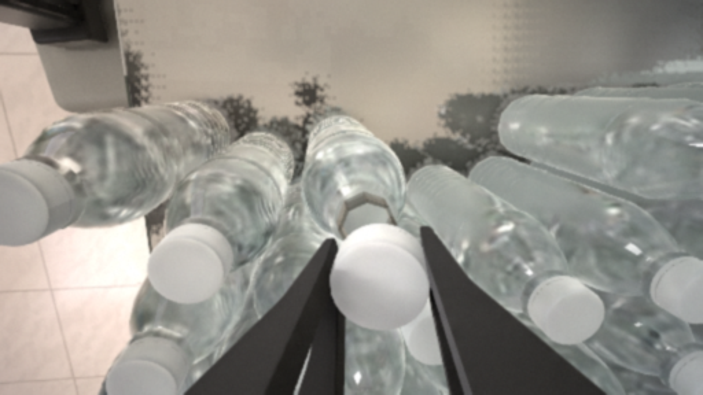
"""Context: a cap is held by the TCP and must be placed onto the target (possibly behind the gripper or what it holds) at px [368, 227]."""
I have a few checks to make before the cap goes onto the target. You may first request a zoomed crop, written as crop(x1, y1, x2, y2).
crop(310, 180, 460, 330)
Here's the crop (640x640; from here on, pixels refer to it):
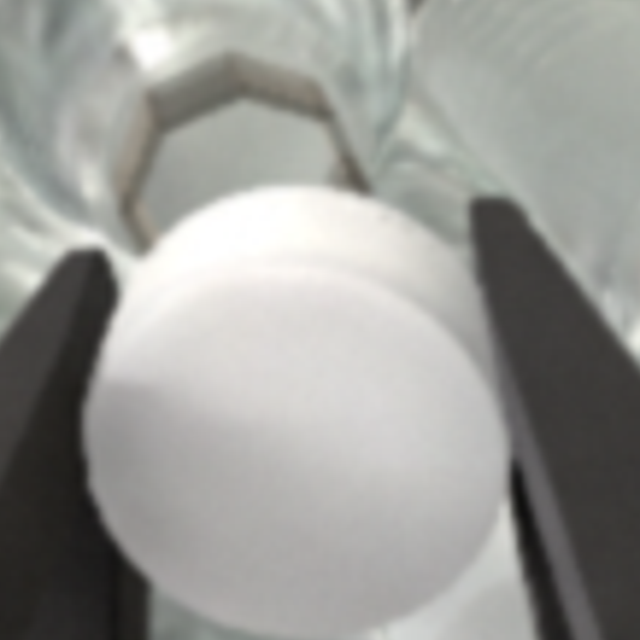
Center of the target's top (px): [247, 203]
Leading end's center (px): [303, 363]
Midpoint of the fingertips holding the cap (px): [295, 277]
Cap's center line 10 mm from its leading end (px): [295, 430]
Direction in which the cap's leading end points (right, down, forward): [0.13, -0.27, 0.95]
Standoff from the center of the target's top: 27.7 mm
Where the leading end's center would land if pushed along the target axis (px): [250, 220]
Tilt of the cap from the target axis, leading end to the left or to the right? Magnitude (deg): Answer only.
Right, 12 deg
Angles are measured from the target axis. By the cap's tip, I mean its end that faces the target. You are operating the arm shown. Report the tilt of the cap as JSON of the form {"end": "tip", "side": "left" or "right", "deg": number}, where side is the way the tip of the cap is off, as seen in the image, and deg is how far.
{"end": "tip", "side": "right", "deg": 12}
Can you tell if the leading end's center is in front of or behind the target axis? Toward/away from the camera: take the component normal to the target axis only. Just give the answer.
Behind
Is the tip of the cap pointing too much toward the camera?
No
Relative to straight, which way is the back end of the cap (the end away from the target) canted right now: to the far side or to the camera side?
Camera side
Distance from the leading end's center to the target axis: 1.7 mm
